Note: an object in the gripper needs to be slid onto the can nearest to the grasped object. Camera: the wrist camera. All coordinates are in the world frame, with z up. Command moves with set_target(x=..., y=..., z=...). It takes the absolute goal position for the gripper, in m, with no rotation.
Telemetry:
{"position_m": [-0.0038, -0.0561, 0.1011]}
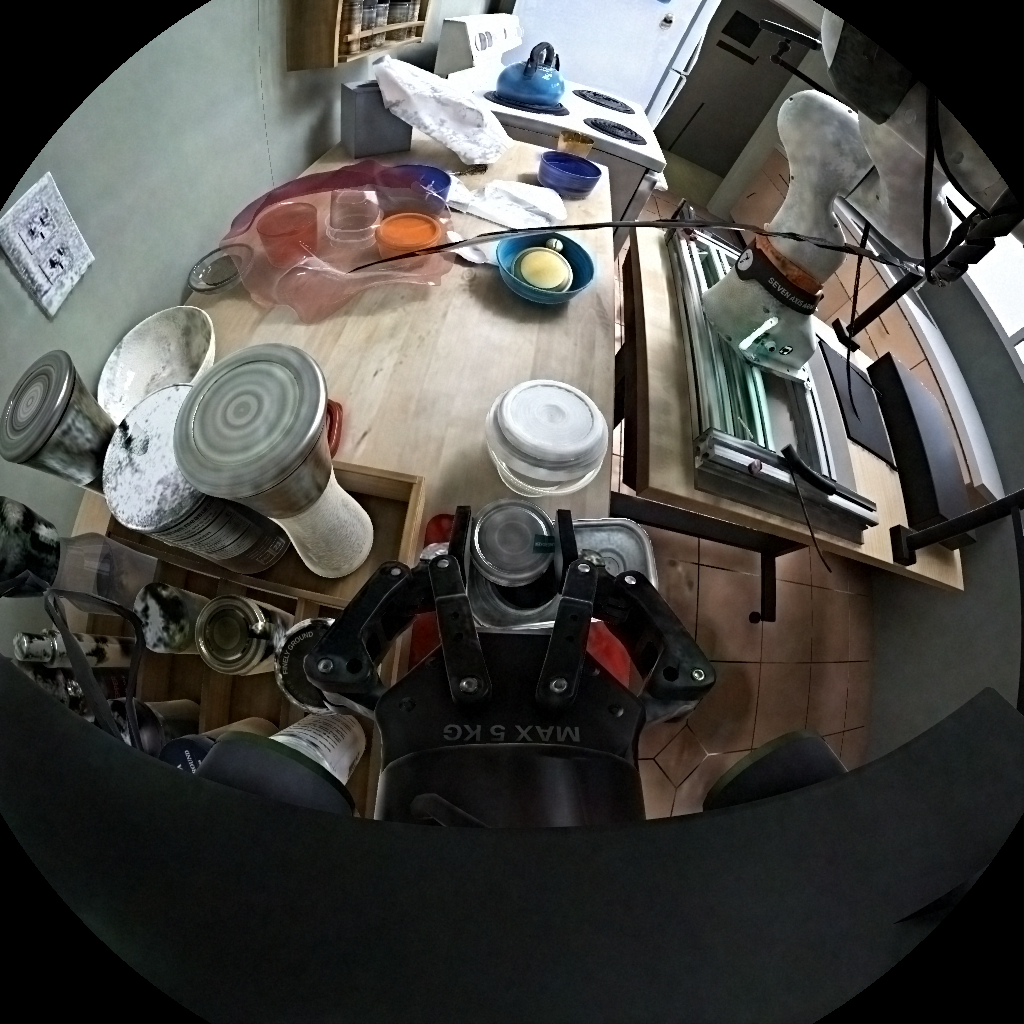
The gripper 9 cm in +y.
set_target(x=-0.0038, y=0.0339, z=0.1011)
